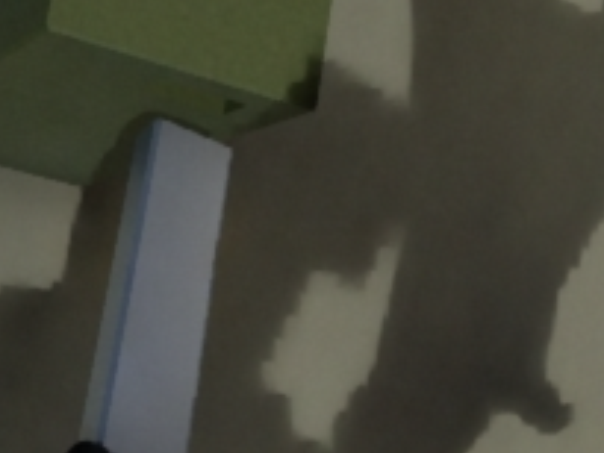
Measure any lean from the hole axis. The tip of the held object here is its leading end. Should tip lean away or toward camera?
toward
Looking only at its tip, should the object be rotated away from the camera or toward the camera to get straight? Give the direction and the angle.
Toward the camera, 19°
